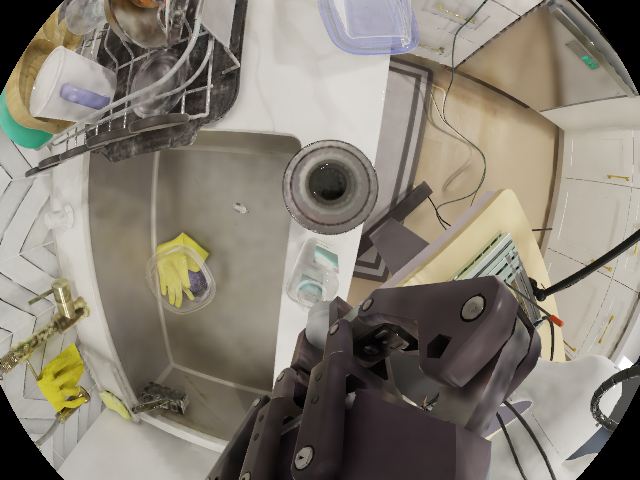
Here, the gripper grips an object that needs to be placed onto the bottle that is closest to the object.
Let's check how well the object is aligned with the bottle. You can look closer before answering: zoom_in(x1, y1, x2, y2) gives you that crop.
zoom_in(280, 270, 380, 370)
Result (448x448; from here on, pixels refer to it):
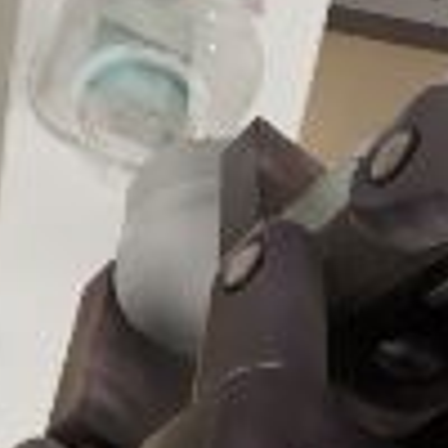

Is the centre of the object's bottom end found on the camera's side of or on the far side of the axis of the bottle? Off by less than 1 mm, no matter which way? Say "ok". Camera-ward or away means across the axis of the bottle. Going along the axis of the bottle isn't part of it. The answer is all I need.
Camera's side

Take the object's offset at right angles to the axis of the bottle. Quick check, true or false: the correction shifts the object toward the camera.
False

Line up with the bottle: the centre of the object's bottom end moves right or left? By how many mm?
Left, 12.2 mm

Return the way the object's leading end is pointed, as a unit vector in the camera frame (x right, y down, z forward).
[0.02, -0.18, 0.98]

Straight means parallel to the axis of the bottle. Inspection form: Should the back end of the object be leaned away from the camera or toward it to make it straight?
The back end should be leaned 4° away from the camera.

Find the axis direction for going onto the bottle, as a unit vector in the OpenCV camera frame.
[0.04, -0.25, 0.97]

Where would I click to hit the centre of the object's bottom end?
(209, 211)

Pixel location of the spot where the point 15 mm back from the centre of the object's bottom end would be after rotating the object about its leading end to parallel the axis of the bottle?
(206, 275)

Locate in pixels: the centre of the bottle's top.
(131, 148)

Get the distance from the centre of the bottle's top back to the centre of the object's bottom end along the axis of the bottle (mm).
24.8 mm

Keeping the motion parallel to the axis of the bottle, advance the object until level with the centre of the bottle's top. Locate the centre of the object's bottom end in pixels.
(212, 125)

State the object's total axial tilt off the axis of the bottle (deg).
5°
